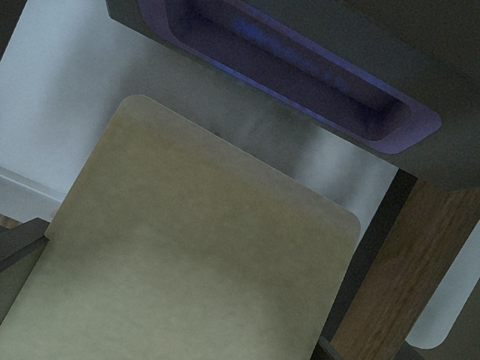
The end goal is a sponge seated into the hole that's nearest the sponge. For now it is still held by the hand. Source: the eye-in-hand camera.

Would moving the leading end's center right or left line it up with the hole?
Left

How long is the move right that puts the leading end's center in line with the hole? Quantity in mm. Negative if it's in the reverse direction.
-1.9

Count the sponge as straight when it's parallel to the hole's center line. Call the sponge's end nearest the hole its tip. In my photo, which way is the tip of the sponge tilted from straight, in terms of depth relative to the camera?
Toward the camera

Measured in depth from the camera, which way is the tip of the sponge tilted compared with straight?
Toward the camera

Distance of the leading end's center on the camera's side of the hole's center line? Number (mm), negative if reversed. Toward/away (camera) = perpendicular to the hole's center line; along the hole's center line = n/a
-5.9

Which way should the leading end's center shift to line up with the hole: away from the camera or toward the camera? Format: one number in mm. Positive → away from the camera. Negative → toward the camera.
-5.9

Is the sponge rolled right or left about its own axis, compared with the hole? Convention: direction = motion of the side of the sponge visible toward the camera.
Right

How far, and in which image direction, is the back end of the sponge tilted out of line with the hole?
4° to the left

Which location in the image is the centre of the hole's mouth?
[287, 71]

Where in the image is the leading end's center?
[258, 164]

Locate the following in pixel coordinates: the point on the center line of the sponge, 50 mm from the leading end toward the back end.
[175, 336]

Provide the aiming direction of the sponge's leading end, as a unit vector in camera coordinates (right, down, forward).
[0.43, -0.89, 0.16]

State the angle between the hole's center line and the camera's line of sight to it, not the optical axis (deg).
51°

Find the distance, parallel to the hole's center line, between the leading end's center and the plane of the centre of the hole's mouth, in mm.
27.8 mm

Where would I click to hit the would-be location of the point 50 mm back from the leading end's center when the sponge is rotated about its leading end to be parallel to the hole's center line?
[184, 350]

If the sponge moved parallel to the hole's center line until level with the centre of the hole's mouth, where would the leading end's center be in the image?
[288, 85]
